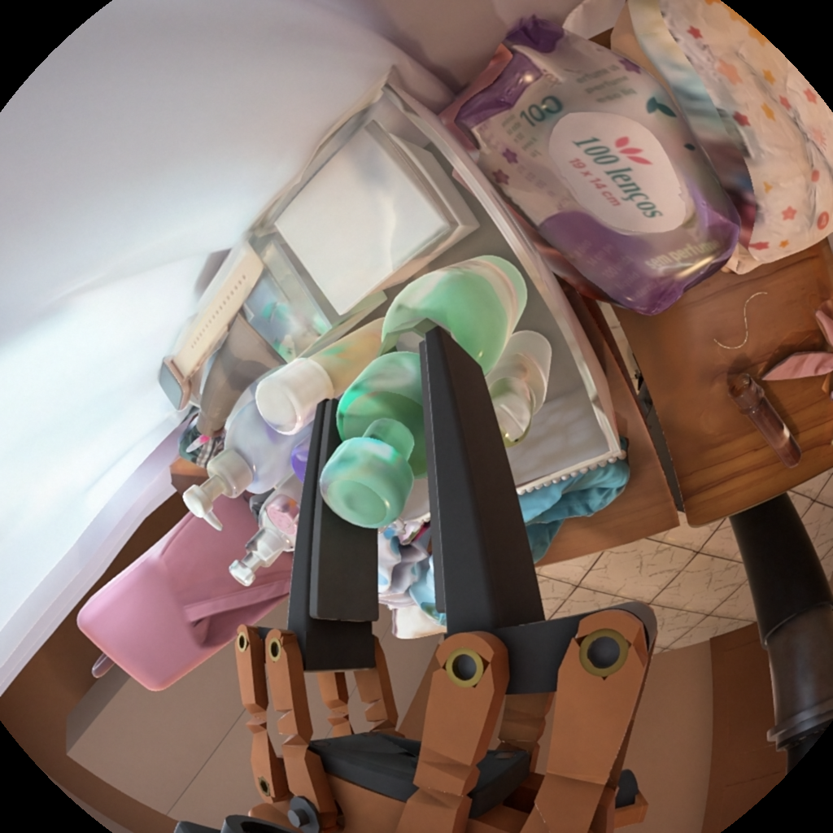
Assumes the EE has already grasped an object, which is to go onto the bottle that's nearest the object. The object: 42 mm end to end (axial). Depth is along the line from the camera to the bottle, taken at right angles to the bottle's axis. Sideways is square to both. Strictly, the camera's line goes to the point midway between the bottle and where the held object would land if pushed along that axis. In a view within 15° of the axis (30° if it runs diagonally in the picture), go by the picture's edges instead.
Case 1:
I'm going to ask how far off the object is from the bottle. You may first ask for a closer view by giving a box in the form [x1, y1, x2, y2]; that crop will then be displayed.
[230, 250, 520, 540]
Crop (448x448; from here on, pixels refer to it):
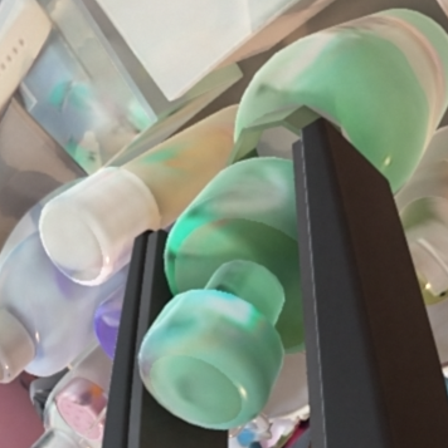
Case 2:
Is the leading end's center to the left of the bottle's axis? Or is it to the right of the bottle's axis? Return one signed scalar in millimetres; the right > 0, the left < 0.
+9.0
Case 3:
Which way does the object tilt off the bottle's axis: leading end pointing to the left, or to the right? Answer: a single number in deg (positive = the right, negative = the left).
-7
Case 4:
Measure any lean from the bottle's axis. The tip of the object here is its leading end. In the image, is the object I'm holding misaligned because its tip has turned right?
No
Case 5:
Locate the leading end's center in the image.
(277, 235)
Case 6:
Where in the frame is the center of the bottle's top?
(278, 175)
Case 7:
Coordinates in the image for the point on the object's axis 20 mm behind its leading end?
(245, 296)
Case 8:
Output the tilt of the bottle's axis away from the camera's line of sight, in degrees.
32
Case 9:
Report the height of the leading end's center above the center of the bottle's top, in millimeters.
25.0
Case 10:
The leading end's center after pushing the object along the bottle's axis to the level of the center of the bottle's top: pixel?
(320, 187)
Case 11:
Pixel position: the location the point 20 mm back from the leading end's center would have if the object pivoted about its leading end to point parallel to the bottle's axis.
(231, 289)
